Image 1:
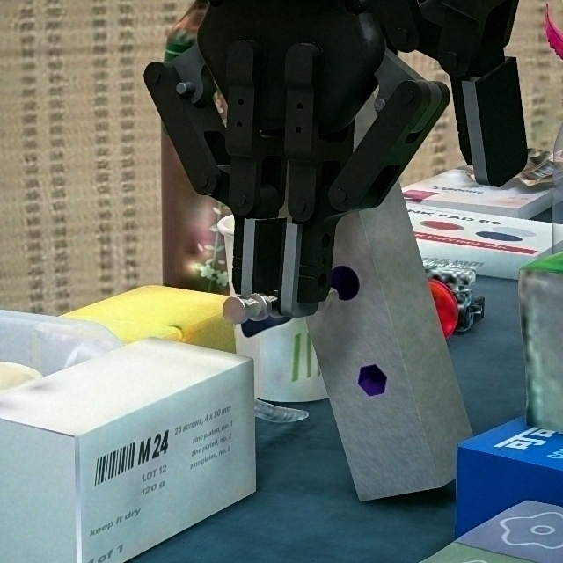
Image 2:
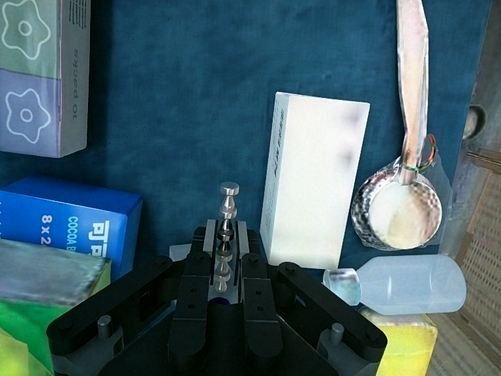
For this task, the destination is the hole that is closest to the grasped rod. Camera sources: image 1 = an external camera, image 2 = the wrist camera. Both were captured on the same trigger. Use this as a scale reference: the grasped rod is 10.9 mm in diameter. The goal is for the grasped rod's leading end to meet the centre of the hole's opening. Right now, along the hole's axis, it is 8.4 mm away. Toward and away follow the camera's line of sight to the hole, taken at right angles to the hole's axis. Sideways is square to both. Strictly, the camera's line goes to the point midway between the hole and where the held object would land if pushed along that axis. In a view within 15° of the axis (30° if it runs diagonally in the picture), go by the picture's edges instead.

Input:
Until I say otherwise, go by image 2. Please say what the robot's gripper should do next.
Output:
Swing the grasped rod's rear end 8° away from the camera, pivoting on its leading end. Move the grasped rod 4 mm towards the camera. Then guide it straight in.
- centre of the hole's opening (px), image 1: x=343, y=283
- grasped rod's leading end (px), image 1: x=332, y=295
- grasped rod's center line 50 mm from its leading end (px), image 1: x=271, y=304
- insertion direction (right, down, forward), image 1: [0.50, -0.20, 0.84]
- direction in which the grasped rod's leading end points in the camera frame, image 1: [0.51, -0.07, 0.86]
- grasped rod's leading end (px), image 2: x=220, y=290
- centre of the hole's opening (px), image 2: x=219, y=303
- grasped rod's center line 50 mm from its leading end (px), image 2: x=226, y=226
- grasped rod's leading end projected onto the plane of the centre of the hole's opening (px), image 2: x=220, y=300
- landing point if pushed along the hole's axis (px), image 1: x=342, y=291
